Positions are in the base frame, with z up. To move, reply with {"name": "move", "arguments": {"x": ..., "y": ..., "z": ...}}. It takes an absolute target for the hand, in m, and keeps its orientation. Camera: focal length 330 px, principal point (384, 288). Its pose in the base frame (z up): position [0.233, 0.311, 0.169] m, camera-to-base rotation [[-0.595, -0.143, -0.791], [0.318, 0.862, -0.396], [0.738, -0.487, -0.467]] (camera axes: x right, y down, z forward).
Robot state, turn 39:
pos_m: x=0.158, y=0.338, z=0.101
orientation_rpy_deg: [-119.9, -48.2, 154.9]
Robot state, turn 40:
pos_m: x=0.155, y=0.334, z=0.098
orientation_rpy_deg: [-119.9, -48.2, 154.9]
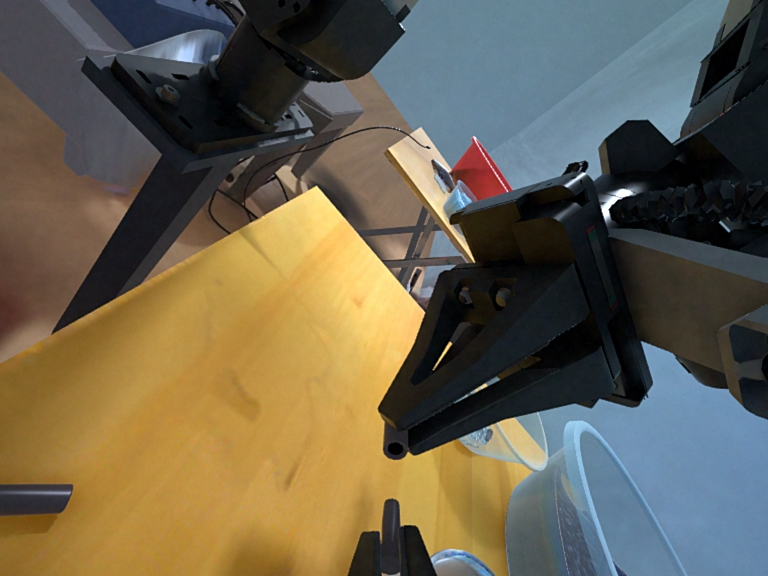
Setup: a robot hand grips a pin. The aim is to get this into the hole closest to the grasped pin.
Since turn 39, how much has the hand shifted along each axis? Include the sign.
x=-0.003, y=-0.004, z=-0.003
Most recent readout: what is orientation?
[-119.9, -48.2, 154.9]
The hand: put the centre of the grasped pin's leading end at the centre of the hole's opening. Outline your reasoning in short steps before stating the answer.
Now at x=0.155, y=0.334, z=0.098
Move by x=-0.012, y=-0.013, z=-0.002
x: 0.155 - 0.012 = 0.143
y: 0.334 - 0.013 = 0.321
z: 0.098 - 0.002 = 0.096
So: {"name": "move", "arguments": {"x": 0.143, "y": 0.321, "z": 0.096}}
